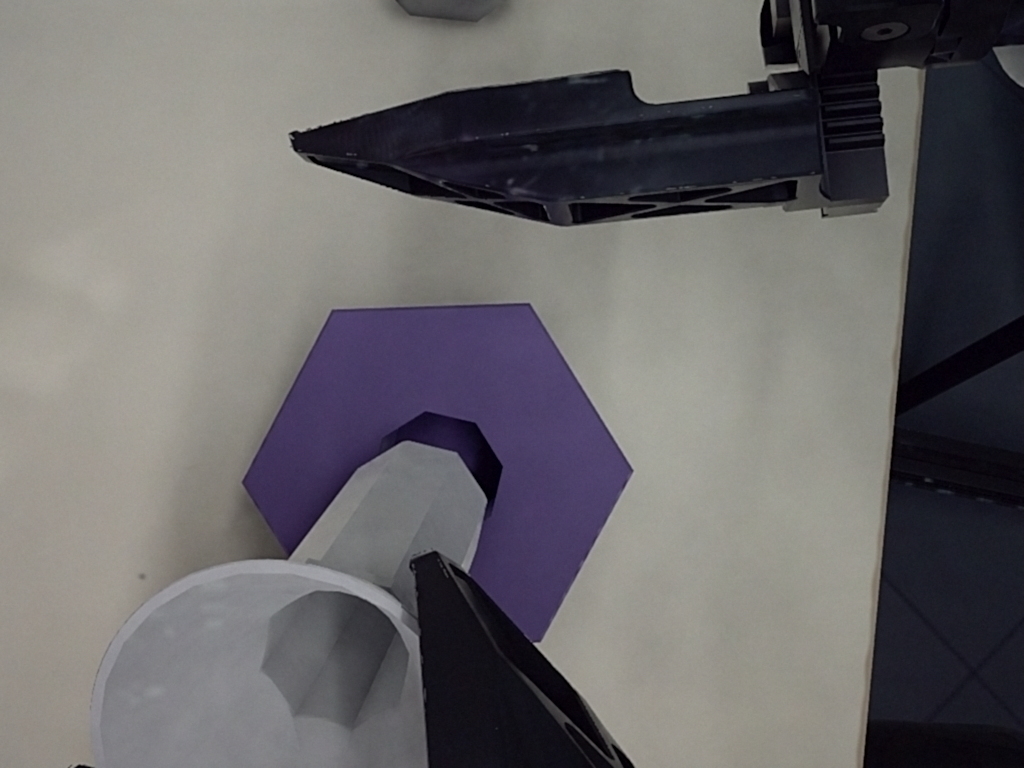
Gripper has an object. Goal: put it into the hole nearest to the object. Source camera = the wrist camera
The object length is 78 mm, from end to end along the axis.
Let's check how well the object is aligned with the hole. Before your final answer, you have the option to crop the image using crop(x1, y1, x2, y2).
crop(230, 370, 620, 760)
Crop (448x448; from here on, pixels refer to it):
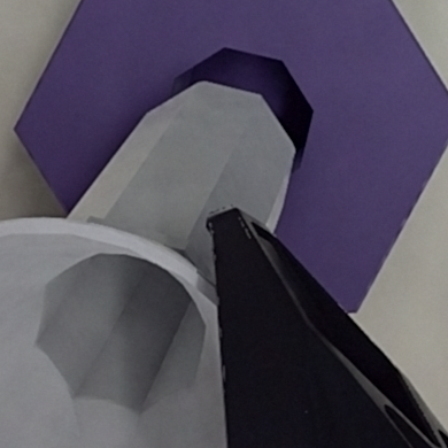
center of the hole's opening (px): [237, 123]
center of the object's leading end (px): [220, 151]
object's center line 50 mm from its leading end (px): [137, 302]
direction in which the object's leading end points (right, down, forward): [0.11, -0.24, 0.96]
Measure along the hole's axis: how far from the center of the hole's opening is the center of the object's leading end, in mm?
Hard to tell from nearly end-on: roughly 0 to 23 mm. A look from the side would settle it.
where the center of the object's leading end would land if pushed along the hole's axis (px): [231, 135]
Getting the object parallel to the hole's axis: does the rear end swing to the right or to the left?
right
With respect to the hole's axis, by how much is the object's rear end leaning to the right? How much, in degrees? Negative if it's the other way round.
-5
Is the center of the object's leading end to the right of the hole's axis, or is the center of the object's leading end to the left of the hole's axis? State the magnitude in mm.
left, 1.0 mm
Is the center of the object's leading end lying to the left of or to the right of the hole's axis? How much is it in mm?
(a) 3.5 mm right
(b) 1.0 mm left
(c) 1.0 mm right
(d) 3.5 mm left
b
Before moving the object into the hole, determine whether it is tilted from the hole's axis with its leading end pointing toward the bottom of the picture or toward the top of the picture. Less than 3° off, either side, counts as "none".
up
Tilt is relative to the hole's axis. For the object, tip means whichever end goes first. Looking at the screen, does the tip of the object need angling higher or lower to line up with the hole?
Lower
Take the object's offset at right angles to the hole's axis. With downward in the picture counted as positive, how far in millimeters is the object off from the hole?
+2.0 mm
